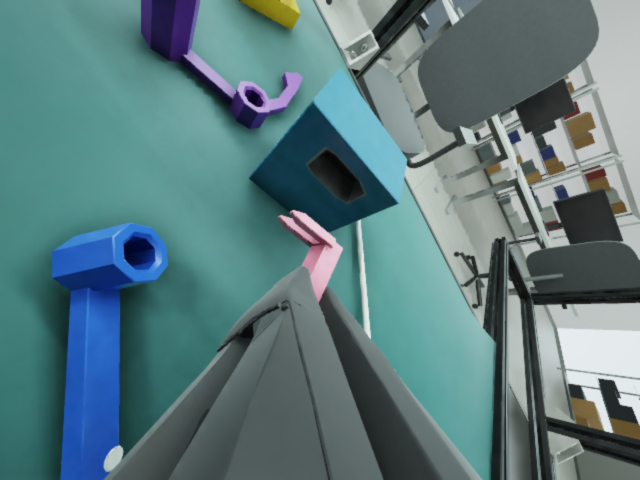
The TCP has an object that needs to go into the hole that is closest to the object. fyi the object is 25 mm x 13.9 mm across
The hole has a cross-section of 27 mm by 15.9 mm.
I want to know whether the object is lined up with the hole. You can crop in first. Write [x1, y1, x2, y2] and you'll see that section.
[190, 100, 430, 340]
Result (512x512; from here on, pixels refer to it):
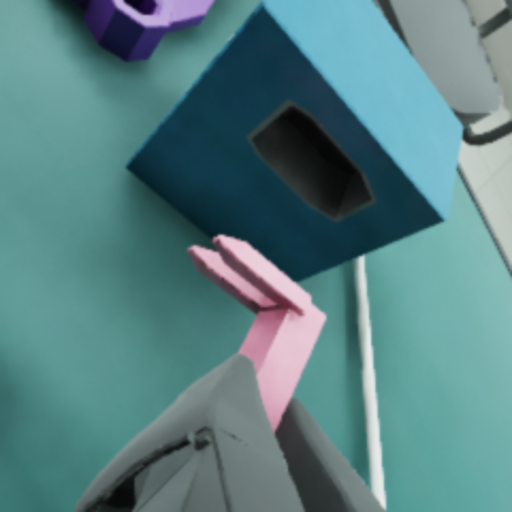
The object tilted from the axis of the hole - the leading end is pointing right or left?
right
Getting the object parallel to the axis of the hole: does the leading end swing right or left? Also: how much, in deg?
left, 3°
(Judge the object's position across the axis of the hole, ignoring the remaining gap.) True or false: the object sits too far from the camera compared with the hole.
False
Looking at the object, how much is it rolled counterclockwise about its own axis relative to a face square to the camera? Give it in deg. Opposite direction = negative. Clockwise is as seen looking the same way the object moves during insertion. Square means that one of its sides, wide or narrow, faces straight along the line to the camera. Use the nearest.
-26
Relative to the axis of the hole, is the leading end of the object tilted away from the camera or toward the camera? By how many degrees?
toward, 11°
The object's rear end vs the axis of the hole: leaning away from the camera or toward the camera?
away
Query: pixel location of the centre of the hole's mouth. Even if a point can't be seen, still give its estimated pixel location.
(313, 168)
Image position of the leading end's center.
(262, 279)
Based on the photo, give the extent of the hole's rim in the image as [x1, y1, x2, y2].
[254, 109, 371, 216]
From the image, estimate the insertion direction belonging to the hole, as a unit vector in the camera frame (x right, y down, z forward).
[0.32, -0.77, 0.55]
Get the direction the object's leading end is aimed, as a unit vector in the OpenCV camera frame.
[0.42, -0.83, 0.38]
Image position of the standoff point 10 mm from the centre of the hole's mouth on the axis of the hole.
(300, 198)
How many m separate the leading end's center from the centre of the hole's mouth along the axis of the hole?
0.034 m
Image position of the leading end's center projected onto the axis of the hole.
(260, 286)
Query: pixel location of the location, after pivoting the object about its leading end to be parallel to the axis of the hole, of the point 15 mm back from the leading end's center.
(229, 350)
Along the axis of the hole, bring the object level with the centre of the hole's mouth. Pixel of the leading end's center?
(316, 160)
